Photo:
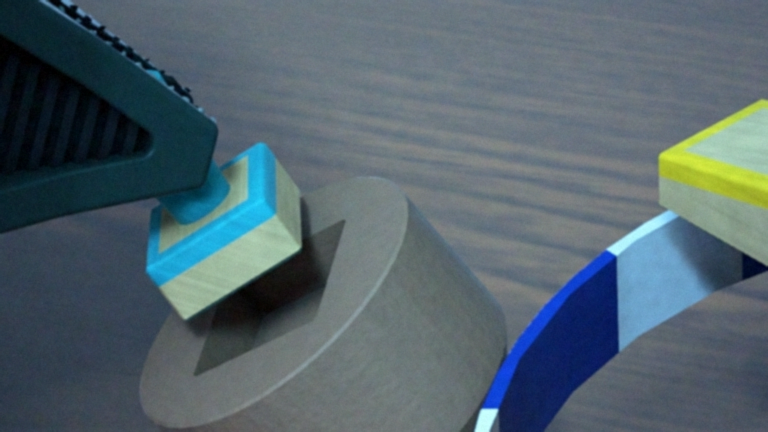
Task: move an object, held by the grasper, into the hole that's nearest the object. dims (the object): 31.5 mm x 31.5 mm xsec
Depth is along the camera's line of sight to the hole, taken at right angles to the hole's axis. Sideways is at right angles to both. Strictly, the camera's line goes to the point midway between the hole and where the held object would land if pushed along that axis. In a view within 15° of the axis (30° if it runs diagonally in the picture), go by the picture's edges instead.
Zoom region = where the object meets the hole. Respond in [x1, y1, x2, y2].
[110, 132, 410, 432]
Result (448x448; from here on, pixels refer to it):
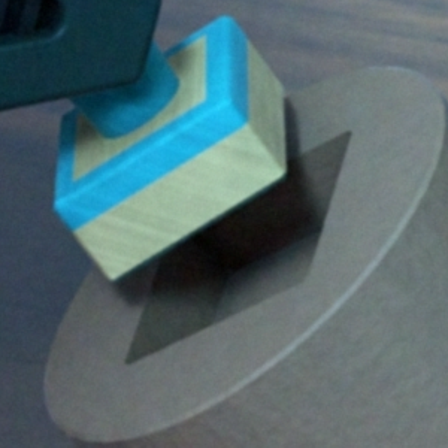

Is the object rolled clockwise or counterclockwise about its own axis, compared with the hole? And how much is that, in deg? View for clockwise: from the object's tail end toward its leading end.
counterclockwise, 18.4°

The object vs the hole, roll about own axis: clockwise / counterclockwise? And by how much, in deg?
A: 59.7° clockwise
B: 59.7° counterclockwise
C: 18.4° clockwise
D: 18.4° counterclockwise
D
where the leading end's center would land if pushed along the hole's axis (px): (234, 224)
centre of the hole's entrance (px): (238, 247)

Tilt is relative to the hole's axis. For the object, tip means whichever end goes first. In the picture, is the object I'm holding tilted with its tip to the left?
Yes

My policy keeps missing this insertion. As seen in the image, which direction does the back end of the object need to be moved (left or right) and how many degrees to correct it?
Left, 4.7 degrees
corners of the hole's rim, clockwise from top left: (175, 216), (353, 128), (306, 280), (122, 368)

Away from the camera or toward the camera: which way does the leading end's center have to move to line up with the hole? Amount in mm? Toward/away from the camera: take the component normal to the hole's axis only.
toward, 7.2 mm

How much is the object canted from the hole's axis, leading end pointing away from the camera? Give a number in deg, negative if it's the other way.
-2.0

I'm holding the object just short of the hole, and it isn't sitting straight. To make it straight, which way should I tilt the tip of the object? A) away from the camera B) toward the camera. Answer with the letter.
A

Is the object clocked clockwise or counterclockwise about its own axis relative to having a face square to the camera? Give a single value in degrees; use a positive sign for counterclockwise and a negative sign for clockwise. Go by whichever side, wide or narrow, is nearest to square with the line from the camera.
-15.4
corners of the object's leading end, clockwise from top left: (115, 194), (286, 88), (290, 179), (111, 288)
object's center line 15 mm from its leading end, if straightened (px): (137, 117)
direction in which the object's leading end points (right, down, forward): [0.55, 0.75, 0.38]
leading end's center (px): (200, 186)
